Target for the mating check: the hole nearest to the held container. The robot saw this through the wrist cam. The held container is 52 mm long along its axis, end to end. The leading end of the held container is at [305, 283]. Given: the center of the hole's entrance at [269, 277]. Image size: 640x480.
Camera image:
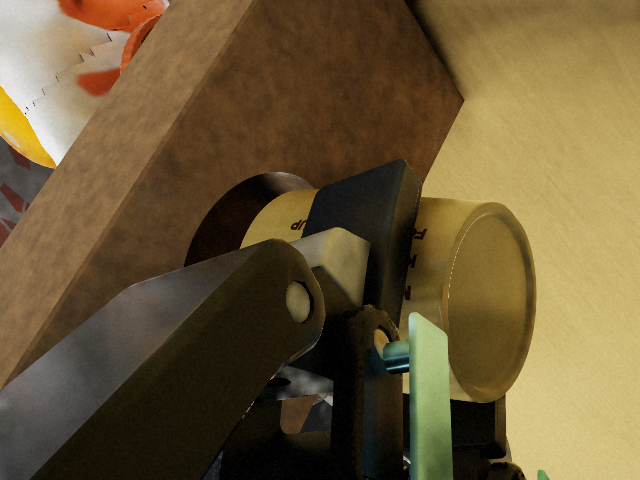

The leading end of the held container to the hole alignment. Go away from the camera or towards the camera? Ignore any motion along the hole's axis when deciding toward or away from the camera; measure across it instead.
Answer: towards
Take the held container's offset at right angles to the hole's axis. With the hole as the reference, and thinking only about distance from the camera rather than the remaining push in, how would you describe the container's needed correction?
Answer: Closer to the camera
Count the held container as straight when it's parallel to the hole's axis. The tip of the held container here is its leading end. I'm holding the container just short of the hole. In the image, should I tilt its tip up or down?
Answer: Up
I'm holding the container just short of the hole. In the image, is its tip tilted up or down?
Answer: Down
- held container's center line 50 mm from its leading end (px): [487, 294]
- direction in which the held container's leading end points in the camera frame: [-0.71, 0.01, 0.70]
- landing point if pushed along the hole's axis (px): [287, 277]
